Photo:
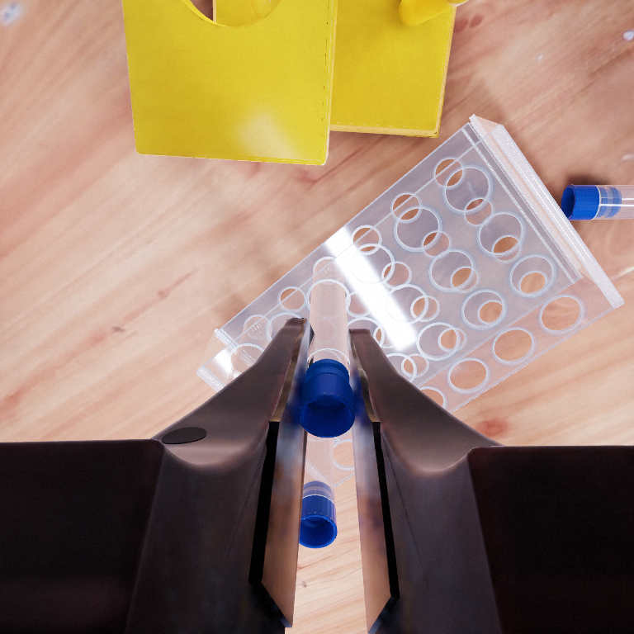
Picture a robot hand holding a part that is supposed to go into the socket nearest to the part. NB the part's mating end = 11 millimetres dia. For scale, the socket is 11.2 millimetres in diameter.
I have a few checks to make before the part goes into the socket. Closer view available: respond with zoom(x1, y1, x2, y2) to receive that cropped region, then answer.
zoom(280, 340, 390, 450)
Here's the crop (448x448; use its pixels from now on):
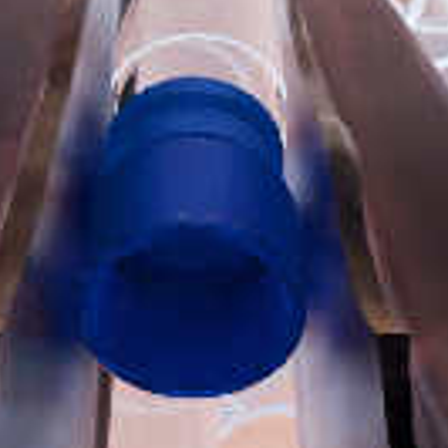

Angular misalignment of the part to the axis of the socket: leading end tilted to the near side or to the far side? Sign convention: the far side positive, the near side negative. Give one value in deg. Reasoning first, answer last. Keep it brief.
Leading end at (193, 135)
10 mm back along its center line: (192, 238)
If it were straight, that would be at (192, 227)
The difference has a component of 10.9 px to the far side
At about 14.31 px/mm, that's 10.9 / 14.31 = 0.8 mm
Its back end leans asin(0.8 / 10) = 5° that way, so its leading end points to the near side
Answer: -5

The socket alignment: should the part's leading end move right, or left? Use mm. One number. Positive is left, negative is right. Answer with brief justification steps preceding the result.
Leading end at (193, 135), socket at (196, 116)
Gap along the axis ≈ 3.3 mm
Pushed straight in, it lands at (194, 108)
Its miss has a component of 2.1 px left
Scale that way ≈ 15.69 px/mm
Offset = 2.1 / 15.69 = 0.1 mm
Answer: -0.1

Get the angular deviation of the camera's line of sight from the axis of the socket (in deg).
31°

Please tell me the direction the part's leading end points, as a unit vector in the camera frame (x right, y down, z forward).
[0.03, -0.50, 0.86]

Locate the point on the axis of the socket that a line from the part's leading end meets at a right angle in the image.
(195, 144)
